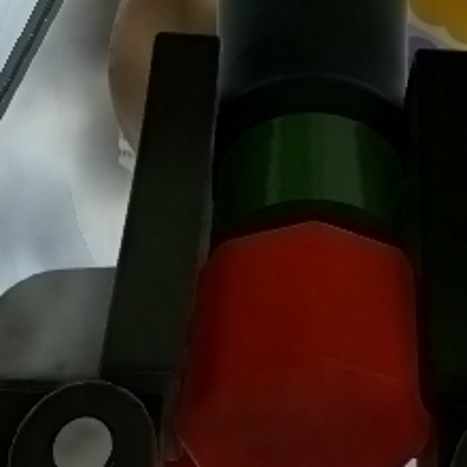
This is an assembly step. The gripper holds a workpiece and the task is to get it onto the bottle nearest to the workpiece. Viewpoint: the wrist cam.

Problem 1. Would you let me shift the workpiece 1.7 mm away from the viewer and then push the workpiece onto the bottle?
No. That move goes the wrong way. Move the workpiece 1.7 mm toward the viewer. Then guide it straight on.
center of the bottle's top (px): (310, 267)
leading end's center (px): (305, 302)
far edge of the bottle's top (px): (308, 331)
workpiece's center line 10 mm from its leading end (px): (303, 393)
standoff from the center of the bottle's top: 2.9 mm
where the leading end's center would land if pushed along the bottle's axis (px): (306, 278)
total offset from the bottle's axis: 1.7 mm
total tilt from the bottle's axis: 1°
